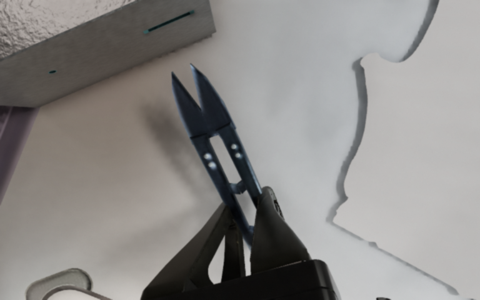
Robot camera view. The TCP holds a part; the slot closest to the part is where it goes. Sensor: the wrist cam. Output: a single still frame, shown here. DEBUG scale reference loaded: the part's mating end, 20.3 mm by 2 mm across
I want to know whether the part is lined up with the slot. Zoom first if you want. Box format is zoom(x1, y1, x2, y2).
zoom(50, 0, 320, 270)
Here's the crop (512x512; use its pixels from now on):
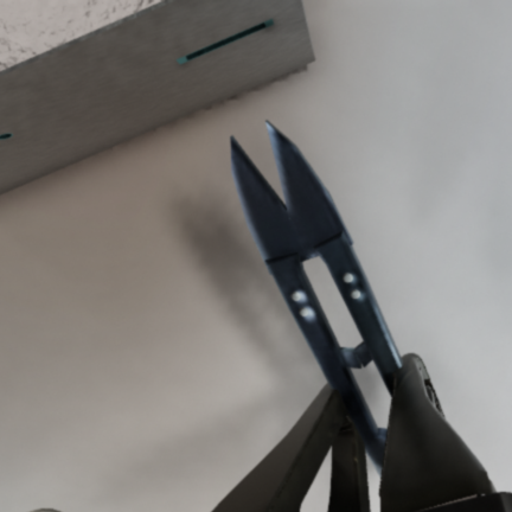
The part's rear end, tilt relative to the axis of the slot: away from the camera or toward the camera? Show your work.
If it were straight, the part would be seen about 77° from end-on
It's seen about 91° from end-on
Its rear end leans 91 - 77 = 14° away from the camera, so its leading end points toward the camera
Final answer: away
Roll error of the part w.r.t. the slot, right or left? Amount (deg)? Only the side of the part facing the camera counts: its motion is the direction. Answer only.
13° left
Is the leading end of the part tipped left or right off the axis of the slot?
left
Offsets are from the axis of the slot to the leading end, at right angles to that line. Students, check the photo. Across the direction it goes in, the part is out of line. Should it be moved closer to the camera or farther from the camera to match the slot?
Farther
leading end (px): [248, 127]
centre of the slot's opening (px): [225, 41]
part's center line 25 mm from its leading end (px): [292, 219]
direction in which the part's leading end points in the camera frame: [-0.39, -0.86, -0.34]
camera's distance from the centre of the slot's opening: 15.5 cm
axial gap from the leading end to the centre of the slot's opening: 22.6 mm
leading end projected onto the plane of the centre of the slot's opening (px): [210, 38]
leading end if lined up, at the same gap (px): [261, 127]
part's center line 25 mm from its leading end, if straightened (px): [289, 223]
